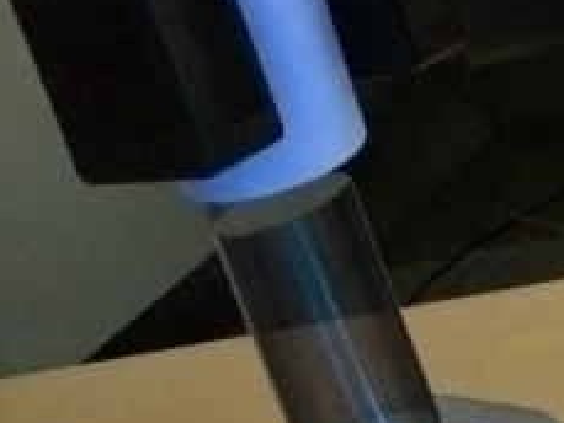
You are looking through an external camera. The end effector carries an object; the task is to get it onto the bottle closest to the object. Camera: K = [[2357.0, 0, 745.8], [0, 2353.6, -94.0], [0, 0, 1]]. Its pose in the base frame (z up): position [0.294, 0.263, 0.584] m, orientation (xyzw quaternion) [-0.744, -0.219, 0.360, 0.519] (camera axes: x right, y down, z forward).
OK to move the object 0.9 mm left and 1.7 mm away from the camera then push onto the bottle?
No. That move goes the wrong way. Tilt the object's rear end 4° left and 6° away from the camera, pivoting on its leading end. Shift the object 0.9 mm left and 1.7 mm towards the camera. Then slide it straight on.
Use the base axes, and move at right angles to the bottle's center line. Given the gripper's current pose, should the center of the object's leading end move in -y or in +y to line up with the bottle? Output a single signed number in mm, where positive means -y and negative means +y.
1.5
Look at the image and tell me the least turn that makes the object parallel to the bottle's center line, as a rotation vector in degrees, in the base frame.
[1, -7, 0]
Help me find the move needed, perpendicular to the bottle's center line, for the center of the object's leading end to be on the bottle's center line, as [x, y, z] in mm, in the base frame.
[1.1, -1.5, 0.0]
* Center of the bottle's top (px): (280, 203)
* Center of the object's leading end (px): (274, 160)
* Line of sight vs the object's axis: 71°
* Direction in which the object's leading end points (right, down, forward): [0.22, 0.93, 0.28]
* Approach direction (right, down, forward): [0.31, 0.93, 0.20]
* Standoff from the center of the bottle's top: 3.4 mm
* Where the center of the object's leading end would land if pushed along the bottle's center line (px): (287, 195)
